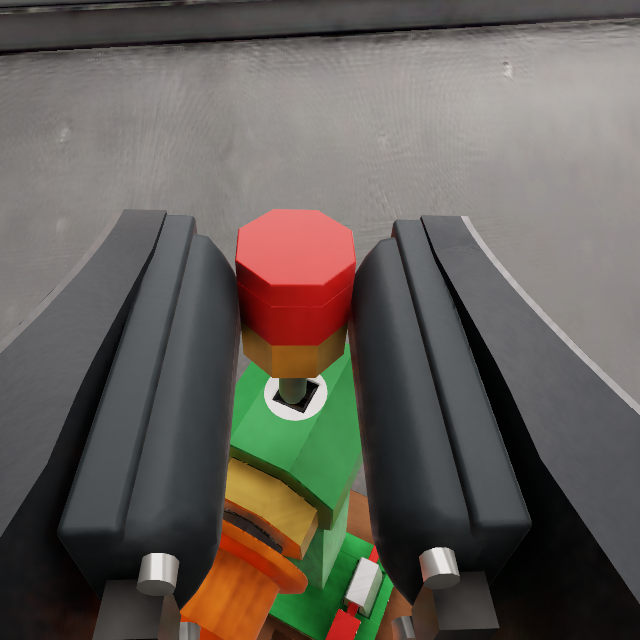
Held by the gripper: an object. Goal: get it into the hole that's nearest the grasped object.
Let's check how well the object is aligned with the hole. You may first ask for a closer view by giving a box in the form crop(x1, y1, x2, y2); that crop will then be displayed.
crop(180, 250, 410, 480)
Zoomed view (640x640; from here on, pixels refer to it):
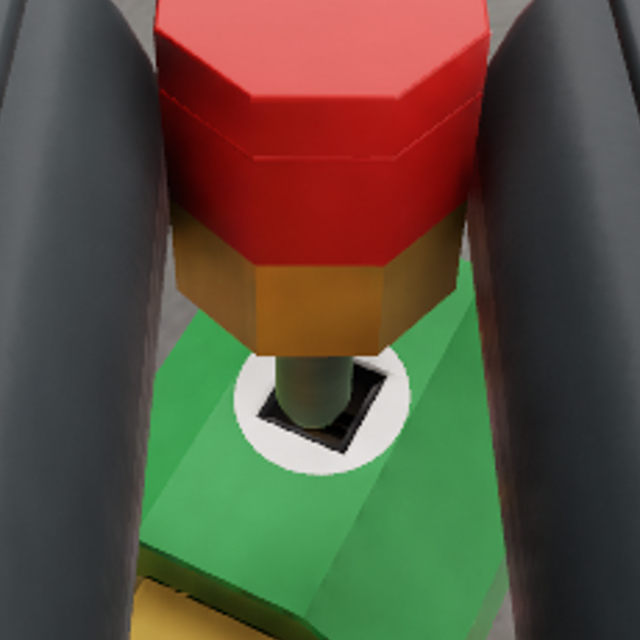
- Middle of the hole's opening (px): [322, 394]
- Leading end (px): [313, 408]
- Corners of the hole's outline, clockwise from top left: [304, 343], [382, 376], [341, 448], [261, 413]
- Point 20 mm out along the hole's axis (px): [310, 234]
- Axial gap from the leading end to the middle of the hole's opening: 7.7 mm
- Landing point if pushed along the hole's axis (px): [317, 461]
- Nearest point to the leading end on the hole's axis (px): [318, 339]
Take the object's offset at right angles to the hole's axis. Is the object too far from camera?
No
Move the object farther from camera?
Yes
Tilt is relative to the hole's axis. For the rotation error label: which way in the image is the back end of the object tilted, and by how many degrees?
Right, 3.5°
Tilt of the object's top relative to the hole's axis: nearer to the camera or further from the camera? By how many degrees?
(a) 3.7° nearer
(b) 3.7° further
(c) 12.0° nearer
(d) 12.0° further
b
